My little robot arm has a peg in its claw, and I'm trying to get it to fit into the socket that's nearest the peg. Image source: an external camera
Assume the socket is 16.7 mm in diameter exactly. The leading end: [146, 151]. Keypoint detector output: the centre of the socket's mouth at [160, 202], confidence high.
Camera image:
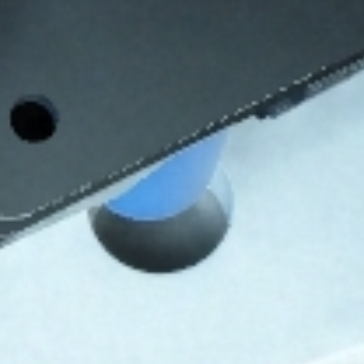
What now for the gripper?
Swing the peg's back end 3° left and 5° to the far side, pivoting on its leading end. Move the peg 1.4 mm right and 3.7 mm to the near side. Then push it straight in.
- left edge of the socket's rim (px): [87, 204]
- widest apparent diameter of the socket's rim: 145 px
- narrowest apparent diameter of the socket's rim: 137 px
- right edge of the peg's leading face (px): [217, 150]
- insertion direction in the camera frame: [0.04, 0.22, 0.97]
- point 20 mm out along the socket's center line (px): [159, 148]
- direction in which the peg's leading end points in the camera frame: [-0.01, 0.14, 0.99]
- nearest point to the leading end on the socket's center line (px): [159, 182]
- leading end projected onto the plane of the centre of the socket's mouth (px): [147, 172]
